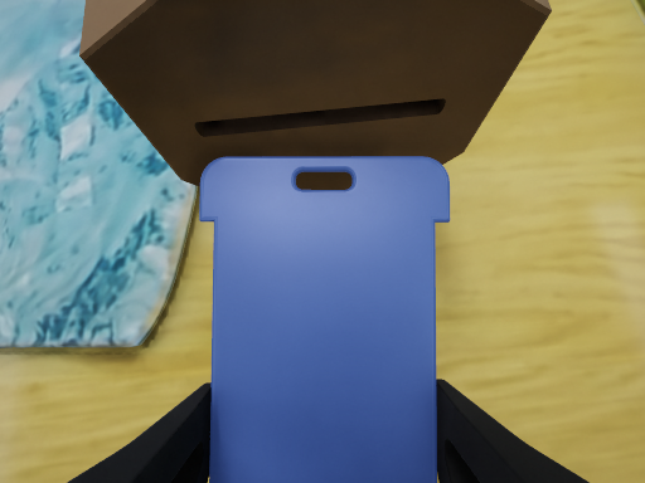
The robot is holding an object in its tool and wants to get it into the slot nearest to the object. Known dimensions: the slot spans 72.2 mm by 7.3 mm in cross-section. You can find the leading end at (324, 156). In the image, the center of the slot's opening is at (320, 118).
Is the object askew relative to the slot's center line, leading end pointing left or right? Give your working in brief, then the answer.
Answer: Leading end at (324, 156)
50 mm back along its center line: (323, 342)
If it were straight, that would be at (345, 345)
The difference has a component of 22.8 px left
At about 4.01 px/mm, that's 22.8 / 4.01 = 5.7 mm
Its back end leans asin(5.7 / 50) = 7° that way, so its leading end points right
Answer: right
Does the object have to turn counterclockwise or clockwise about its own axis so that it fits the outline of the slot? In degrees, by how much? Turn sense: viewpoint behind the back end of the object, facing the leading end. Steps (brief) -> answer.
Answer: Across its leading end, its midline runs from (217, 156) to (432, 156)
Matched to the slot, that would run from (217, 156) to (431, 156)
So it's rolled about 1° counterclockwise
Answer: 1 degree clockwise
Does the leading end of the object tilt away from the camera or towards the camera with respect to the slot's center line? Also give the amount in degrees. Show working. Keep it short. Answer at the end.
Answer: If it were straight, the object would be seen about 60° from end-on
It's seen about 75° from end-on
Its back end leans 75 - 60 = 15° away from the camera, so its leading end points towards the camera
Answer: 15 degrees towards
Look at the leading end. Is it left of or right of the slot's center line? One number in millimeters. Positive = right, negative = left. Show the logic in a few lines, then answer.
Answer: Leading end at (324, 156), slot at (320, 118)
Gap along the axis ≈ 14.3 mm
Pushed straight in, it lands at (319, 112)
Its miss has a component of 0.8 px left
Scale that way ≈ 3.49 px/mm
Offset = 0.8 / 3.49 = 0.2 mm
Answer: -0.2
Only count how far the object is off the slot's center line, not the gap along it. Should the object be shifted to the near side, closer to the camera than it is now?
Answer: No
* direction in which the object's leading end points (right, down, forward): [0.01, -1.00, 0.05]
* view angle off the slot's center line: 55 degrees
